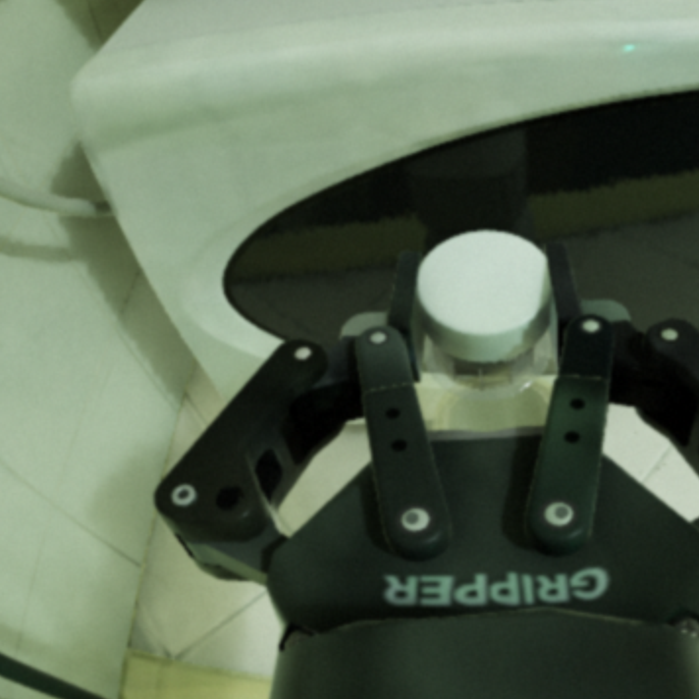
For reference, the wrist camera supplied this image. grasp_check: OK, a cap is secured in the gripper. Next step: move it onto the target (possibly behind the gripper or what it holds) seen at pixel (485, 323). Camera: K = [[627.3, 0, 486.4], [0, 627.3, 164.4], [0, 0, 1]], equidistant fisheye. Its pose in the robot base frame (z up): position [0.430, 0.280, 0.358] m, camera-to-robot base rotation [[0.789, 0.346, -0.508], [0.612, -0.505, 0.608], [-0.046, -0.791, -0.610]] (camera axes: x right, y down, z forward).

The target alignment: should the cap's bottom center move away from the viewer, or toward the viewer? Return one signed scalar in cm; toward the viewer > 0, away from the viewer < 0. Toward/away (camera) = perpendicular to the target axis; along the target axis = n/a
0.48

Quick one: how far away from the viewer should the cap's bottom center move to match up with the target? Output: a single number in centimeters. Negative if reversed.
-0.48

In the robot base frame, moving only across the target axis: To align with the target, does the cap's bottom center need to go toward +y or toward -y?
-y

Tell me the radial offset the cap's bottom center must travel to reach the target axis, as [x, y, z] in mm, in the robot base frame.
[2.6, -4.0, 0.0]

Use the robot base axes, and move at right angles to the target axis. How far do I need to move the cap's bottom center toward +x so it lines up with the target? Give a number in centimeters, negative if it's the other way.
0.26

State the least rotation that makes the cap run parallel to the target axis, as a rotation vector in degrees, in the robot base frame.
[0, -1, 0]

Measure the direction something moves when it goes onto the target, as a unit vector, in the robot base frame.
[0.00, 0.00, -1.00]

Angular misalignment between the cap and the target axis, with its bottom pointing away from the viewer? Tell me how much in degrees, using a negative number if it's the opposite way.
1
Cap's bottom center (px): (486, 307)
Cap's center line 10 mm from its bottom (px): (484, 285)
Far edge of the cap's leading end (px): (482, 259)
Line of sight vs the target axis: 38°
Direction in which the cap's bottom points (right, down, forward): [0.04, 0.79, 0.62]
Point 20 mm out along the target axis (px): (481, 279)
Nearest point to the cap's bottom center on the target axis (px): (484, 319)
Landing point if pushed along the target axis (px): (486, 311)
